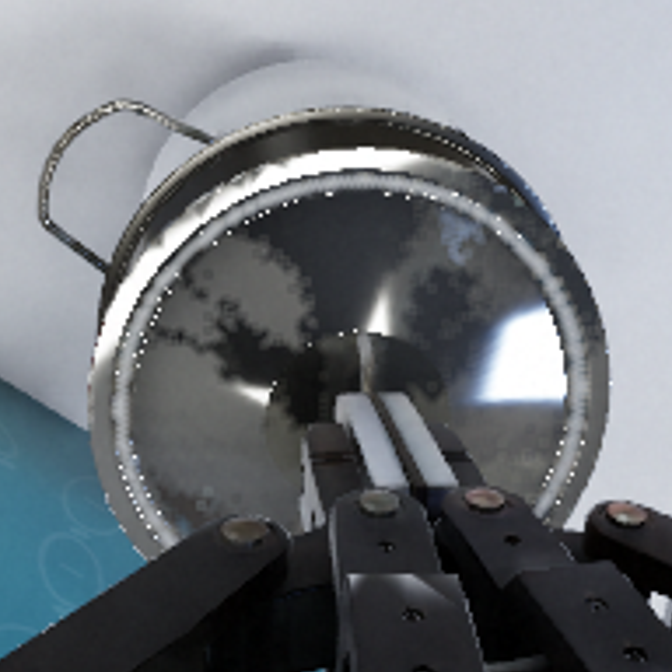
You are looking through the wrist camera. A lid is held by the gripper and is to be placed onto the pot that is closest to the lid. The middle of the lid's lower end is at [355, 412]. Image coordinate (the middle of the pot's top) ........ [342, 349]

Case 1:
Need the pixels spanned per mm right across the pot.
5.1
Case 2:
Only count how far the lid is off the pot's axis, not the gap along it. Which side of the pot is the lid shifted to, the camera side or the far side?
The far side, 6.8 mm.
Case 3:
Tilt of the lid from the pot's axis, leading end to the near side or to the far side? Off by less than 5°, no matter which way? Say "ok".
far side
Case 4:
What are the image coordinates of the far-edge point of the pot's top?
[378, 539]
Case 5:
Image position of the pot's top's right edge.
[579, 300]
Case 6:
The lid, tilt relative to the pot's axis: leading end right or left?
left
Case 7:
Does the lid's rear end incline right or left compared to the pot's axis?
right
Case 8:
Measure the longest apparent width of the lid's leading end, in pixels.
456 px
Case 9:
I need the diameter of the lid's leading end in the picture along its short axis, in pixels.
421 px
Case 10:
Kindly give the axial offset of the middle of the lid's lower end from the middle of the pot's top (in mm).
13.1 mm
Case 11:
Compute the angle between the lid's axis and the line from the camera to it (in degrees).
23.1°
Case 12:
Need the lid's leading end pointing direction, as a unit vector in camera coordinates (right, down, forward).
[0.06, -0.33, 0.94]
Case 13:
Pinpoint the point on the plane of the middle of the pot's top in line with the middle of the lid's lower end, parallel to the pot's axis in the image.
[348, 378]
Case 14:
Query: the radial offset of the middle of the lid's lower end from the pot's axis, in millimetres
6.8 mm
